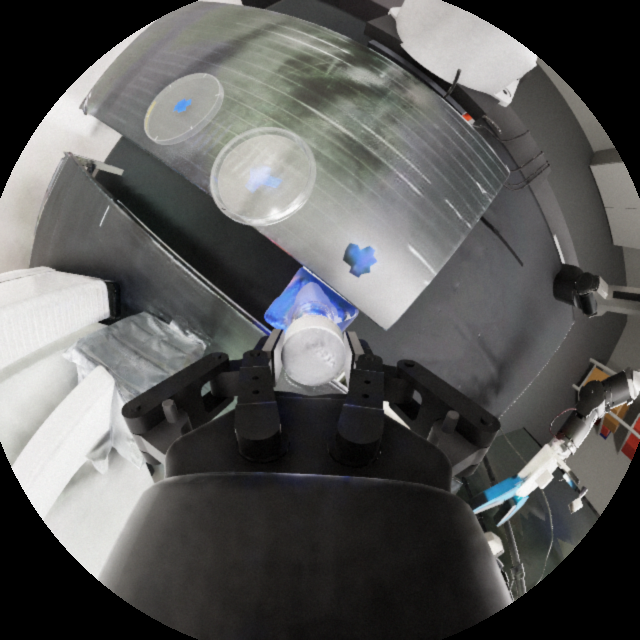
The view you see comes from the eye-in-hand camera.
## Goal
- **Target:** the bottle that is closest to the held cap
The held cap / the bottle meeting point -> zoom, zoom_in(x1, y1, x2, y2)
zoom_in(270, 270, 390, 390)
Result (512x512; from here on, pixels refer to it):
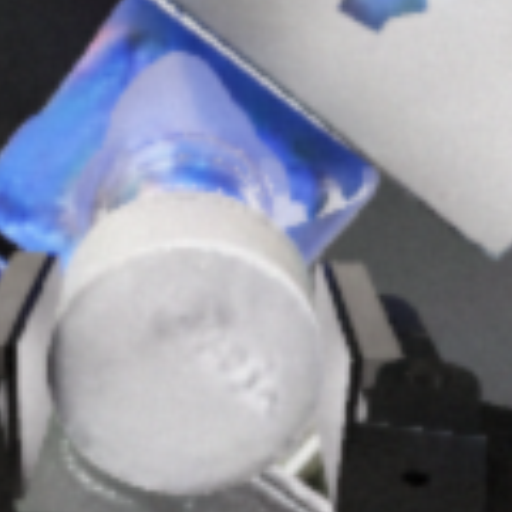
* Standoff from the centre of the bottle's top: 31 mm
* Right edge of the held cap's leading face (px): x=314, y=313
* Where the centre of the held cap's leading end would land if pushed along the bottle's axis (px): x=187, y=250
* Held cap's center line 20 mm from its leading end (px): x=186, y=368
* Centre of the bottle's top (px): x=188, y=265

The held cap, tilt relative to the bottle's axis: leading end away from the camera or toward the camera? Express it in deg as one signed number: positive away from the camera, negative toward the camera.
-1

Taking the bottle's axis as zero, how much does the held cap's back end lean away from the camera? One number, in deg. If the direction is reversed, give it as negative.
+1

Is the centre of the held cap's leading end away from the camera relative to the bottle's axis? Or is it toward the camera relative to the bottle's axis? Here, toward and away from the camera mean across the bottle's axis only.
Toward

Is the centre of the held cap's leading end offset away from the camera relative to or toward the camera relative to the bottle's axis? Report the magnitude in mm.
Toward, 3 mm
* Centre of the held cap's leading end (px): x=186, y=312
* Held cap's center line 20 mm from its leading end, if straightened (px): x=186, y=366
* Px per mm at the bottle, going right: 5.3
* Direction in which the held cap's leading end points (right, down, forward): [-0.02, -0.30, 0.95]
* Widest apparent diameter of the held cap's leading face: 254 px
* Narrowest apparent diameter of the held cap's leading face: 233 px
